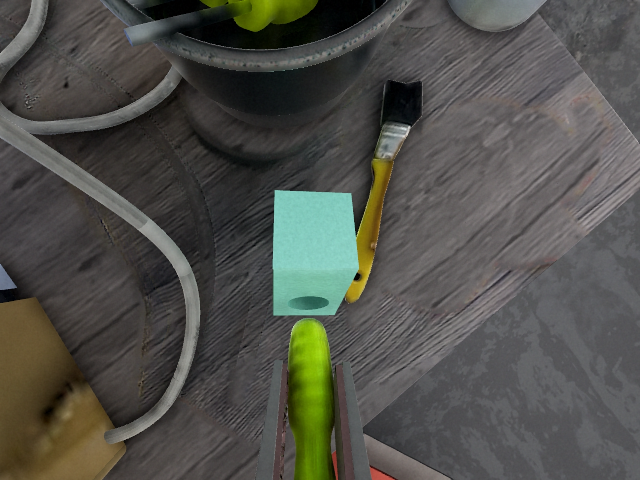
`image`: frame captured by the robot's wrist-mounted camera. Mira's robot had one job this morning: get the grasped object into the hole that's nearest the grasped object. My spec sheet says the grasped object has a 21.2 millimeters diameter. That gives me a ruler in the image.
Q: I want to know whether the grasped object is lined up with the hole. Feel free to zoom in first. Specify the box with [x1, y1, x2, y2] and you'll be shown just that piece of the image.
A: [170, 250, 400, 480]
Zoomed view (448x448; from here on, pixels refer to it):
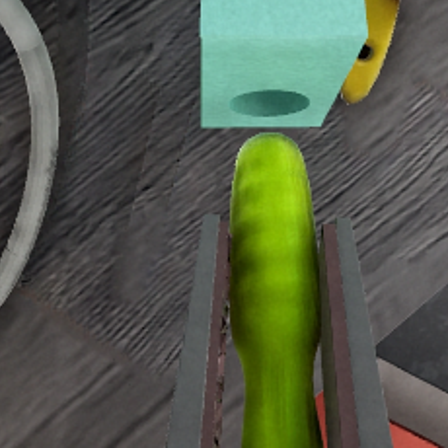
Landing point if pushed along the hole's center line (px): (267, 100)
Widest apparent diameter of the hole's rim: 82 px
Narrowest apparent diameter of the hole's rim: 26 px
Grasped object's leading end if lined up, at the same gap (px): (270, 144)
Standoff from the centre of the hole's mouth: 11 mm
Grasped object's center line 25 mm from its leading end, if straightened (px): (271, 240)

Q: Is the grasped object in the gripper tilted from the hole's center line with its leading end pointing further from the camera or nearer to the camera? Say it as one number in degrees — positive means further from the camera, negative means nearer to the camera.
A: 14.8

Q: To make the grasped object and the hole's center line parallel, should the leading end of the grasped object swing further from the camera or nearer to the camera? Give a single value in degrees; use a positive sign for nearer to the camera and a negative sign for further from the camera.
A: 14.8
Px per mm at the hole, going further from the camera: 1.1

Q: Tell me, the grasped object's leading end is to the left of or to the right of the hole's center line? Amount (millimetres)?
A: 0 mm

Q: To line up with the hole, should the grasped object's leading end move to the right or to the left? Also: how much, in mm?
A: 0 mm
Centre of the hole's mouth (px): (269, 104)
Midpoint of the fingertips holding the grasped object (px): (275, 249)
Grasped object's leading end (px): (268, 141)
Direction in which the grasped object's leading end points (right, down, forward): [-0.06, -0.72, 0.69]
